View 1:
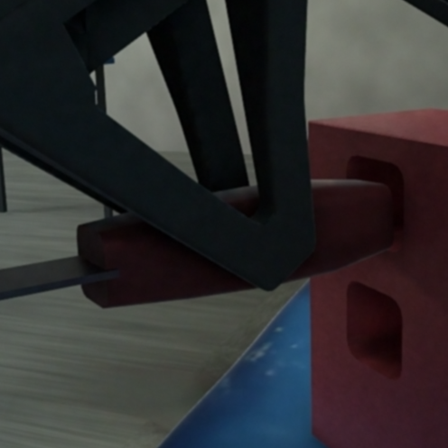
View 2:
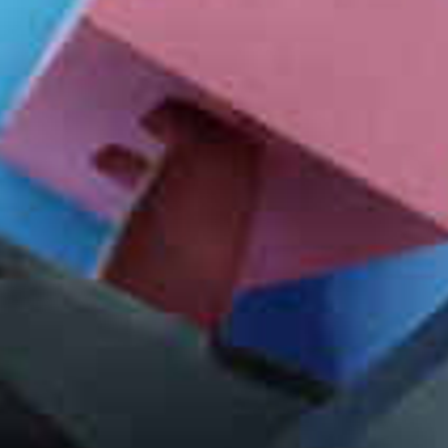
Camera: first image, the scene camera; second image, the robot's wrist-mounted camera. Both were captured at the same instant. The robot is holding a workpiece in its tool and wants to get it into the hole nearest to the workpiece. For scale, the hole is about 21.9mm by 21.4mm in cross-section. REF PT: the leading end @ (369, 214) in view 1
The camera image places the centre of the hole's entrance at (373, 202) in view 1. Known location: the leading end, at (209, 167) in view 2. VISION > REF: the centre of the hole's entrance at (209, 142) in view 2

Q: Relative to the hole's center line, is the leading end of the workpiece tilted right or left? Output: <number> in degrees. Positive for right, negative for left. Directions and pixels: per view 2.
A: -3
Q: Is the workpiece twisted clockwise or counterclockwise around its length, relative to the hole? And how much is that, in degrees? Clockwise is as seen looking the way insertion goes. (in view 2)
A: 4° counterclockwise
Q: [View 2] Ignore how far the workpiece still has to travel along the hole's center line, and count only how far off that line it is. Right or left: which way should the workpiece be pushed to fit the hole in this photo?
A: It should be pushed to the left.
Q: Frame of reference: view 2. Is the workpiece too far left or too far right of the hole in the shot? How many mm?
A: Right, 1.8 mm
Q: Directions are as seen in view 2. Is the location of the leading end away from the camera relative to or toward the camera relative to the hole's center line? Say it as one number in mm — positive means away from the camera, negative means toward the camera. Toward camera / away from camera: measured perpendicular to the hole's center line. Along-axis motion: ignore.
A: 2.5
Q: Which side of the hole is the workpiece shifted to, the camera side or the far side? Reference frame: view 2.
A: The far side, 2.5 mm.
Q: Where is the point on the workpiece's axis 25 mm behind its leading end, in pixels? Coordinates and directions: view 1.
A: (282, 230)
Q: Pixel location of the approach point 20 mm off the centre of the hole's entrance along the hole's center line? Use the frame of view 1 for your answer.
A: (304, 214)
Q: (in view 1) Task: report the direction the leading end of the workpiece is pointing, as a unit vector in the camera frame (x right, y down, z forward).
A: [0.85, -0.11, 0.52]
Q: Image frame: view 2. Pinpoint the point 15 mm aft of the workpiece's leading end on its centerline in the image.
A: (176, 249)
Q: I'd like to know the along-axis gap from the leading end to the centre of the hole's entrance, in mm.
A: 3.0
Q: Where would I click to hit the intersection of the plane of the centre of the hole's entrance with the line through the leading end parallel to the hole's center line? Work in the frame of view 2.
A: (217, 151)
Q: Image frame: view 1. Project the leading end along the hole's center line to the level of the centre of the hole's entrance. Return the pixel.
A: (379, 212)
